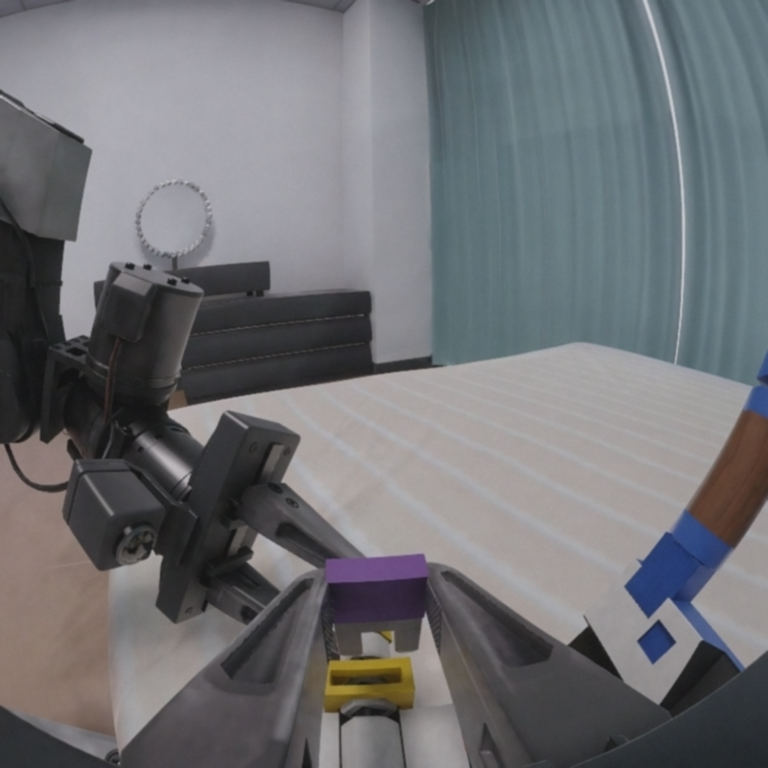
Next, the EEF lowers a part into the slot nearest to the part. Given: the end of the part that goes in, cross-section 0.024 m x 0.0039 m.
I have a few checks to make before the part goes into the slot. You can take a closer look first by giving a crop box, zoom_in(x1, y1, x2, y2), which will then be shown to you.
zoom_in(290, 510, 470, 690)
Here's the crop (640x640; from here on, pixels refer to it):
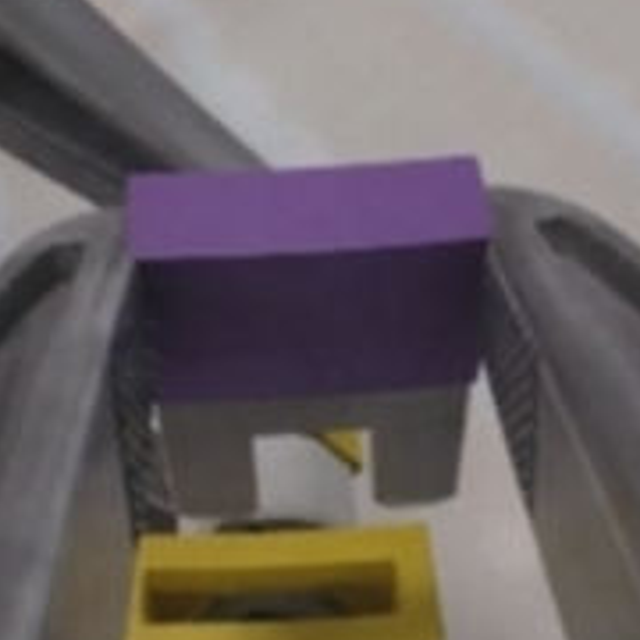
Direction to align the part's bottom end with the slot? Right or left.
Left
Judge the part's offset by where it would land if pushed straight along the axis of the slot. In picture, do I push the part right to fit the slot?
No
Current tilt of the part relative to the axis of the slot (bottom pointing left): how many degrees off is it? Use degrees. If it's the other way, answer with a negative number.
0.1
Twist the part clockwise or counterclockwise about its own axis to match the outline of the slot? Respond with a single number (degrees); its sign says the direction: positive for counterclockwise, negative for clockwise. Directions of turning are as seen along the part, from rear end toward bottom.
-0.6
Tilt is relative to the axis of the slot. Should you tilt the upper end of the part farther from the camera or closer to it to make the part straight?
farther
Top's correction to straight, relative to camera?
3.6° away from the camera.
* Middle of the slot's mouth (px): [270, 594]
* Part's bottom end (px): [315, 506]
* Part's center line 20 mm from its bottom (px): [312, 389]
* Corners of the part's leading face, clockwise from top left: [185, 500], [441, 483], [445, 508], [186, 525]
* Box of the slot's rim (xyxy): [142, 559, 403, 623]
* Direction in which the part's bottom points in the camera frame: [0.00, 0.94, 0.35]
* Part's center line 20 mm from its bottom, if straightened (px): [310, 377]
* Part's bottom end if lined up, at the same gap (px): [262, 504]
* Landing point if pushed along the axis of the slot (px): [318, 596]
